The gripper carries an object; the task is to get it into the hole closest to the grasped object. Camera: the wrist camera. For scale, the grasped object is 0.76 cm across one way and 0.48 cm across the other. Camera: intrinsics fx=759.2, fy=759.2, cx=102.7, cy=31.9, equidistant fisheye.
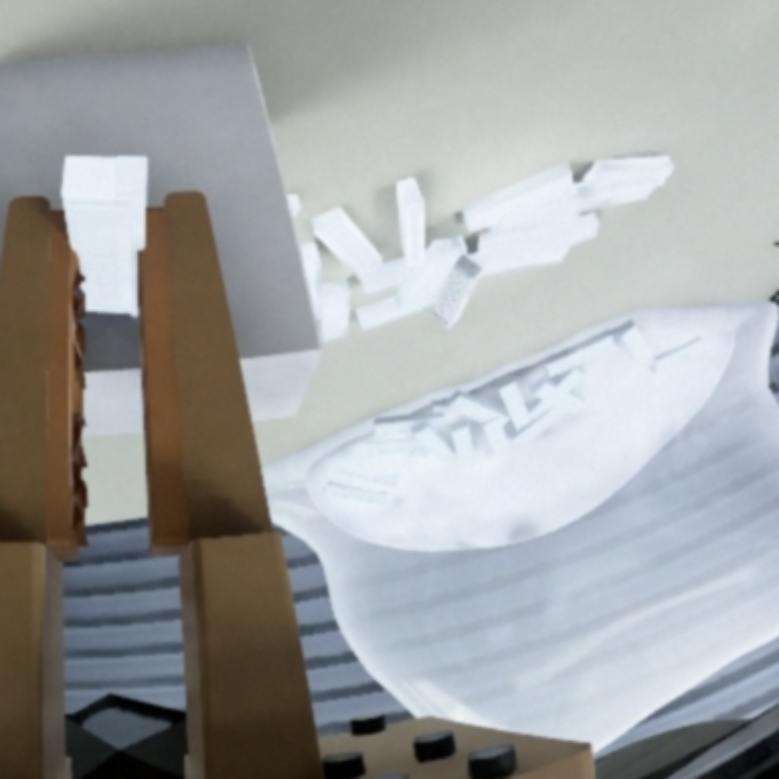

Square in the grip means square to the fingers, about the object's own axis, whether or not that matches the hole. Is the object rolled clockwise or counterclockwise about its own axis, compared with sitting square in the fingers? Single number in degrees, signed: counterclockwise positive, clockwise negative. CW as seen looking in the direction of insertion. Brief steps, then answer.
Across its leading end, its midline runs from [82, 296] to [143, 299]
Square in the fingers, that would run from [82, 299] to [143, 297]
So it's rolled about 5° clockwise
Answer: -5
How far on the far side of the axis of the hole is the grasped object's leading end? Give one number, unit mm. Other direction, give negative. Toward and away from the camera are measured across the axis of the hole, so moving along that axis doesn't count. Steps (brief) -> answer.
Leading end at [112, 298], hole at [99, 305]
Gap along the axis ≈ 7.7 mm
Pushed straight in, it lands at [116, 325]
Its miss has a component of 22.1 px toward the camera
Scale that way ≈ 6.46 px/mm
Offset = 22.1 / 6.46 = 3.4 mm
Answer: -3.4
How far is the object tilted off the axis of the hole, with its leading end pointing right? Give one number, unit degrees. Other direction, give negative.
-1
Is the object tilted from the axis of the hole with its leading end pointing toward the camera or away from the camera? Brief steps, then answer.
If it were straight, the object would be seen about 29° from end-on
It's seen about 21° from end-on
Its back end leans 29 - 21 = 8° toward the camera, so its leading end points away from the camera
Answer: away
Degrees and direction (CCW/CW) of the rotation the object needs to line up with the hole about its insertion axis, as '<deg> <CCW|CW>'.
7 CCW
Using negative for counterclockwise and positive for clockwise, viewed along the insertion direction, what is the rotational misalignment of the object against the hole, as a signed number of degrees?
+7°
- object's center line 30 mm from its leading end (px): [104, 182]
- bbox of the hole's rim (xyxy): [63, 280, 137, 329]
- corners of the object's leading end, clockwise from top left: [83, 279], [143, 282], [142, 317], [80, 314]
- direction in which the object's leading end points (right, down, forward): [0.03, 0.65, 0.76]
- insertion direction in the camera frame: [0.07, 0.75, 0.66]
